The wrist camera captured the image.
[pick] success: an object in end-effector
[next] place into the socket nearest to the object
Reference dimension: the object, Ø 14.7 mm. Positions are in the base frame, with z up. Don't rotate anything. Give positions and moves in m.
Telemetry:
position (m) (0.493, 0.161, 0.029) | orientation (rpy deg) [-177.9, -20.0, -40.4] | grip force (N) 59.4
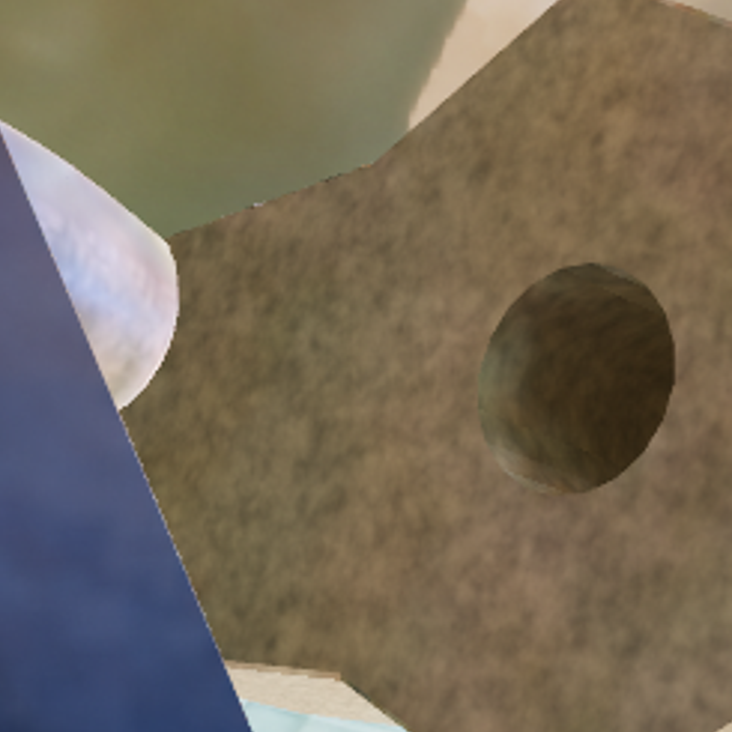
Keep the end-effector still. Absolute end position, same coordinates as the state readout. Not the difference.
(0.493, 0.161, 0.029)
